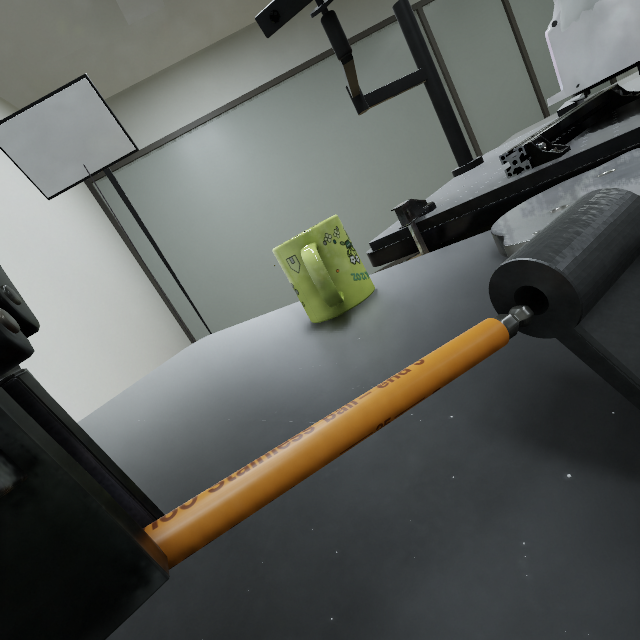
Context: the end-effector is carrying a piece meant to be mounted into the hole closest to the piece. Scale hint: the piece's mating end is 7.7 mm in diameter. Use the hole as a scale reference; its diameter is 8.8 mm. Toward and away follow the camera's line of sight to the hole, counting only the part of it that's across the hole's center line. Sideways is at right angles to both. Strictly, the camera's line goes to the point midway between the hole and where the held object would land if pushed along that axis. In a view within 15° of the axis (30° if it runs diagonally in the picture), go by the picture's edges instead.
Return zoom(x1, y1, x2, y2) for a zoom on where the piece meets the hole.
zoom(440, 260, 590, 410)
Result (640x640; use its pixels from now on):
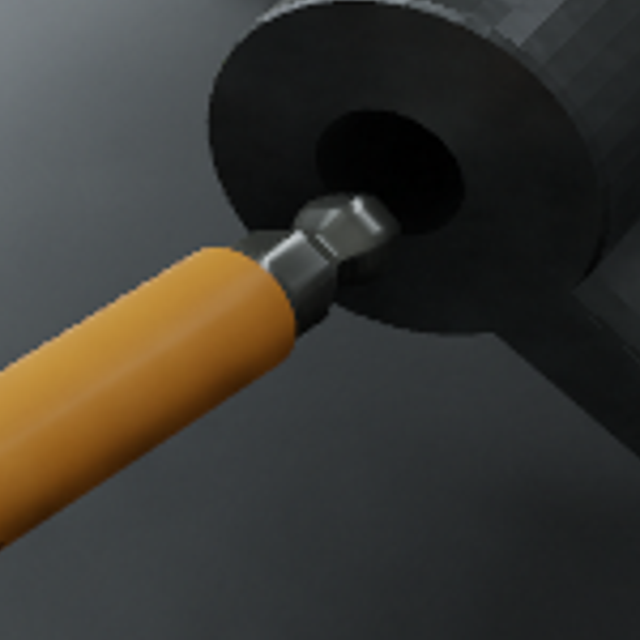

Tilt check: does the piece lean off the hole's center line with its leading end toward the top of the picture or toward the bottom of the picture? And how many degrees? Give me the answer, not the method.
8° down

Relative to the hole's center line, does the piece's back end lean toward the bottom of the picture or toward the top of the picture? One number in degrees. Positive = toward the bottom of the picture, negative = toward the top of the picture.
-8

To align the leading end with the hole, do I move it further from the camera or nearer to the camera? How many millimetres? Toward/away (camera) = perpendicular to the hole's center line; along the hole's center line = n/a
1.6 mm nearer

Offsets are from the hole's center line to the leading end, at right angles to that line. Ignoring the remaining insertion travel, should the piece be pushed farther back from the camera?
No.

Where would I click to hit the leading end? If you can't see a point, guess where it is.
[369, 224]

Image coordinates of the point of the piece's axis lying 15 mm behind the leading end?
[201, 331]

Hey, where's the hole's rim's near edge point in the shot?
[430, 130]

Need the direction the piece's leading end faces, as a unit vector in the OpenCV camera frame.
[0.83, -0.41, 0.38]

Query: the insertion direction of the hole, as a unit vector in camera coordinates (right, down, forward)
[0.74, -0.52, 0.42]

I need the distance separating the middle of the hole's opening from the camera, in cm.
11.4 cm

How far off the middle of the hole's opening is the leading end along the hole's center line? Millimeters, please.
2.5 mm

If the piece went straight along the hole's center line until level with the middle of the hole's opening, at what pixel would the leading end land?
[390, 202]

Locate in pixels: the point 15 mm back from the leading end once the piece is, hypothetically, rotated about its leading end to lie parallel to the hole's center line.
[229, 361]

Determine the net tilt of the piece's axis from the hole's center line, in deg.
8
